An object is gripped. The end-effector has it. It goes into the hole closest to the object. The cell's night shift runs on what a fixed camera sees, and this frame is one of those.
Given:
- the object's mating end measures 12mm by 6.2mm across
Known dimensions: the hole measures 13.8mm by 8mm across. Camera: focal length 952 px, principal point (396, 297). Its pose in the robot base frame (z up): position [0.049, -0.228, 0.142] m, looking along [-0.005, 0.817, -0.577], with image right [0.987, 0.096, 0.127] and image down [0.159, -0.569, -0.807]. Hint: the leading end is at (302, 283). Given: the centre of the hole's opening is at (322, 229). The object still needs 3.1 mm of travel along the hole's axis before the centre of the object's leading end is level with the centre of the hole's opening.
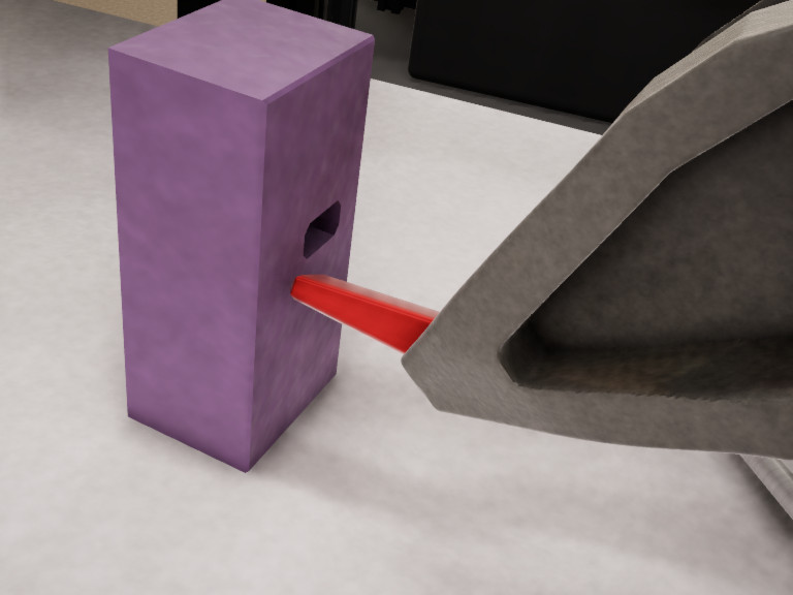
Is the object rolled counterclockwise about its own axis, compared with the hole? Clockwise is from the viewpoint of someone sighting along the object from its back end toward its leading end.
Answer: No
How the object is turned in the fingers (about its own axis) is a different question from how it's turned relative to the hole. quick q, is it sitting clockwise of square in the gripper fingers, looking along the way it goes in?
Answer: yes
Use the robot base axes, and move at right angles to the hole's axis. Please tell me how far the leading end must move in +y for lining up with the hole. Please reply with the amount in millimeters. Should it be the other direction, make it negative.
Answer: 11.0
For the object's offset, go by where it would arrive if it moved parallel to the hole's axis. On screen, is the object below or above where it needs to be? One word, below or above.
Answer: below
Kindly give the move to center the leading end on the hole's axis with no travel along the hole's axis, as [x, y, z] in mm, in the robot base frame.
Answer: [4.2, 11.0, 4.6]
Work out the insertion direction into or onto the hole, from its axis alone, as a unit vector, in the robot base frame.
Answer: [-0.94, 0.35, 0.00]
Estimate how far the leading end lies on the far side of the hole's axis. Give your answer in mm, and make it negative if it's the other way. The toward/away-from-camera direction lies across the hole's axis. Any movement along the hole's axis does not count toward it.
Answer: -6.7
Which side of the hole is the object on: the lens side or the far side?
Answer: the lens side
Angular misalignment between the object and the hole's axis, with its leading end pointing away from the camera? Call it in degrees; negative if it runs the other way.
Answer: 1
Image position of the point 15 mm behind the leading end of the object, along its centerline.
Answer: (374, 313)
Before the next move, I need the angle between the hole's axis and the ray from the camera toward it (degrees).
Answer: 67
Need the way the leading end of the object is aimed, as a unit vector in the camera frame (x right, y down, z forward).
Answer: [-0.88, -0.36, 0.30]
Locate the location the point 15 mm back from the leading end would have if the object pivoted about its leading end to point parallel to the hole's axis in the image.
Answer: (375, 313)
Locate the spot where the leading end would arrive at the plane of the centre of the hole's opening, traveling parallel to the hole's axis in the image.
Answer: (288, 278)
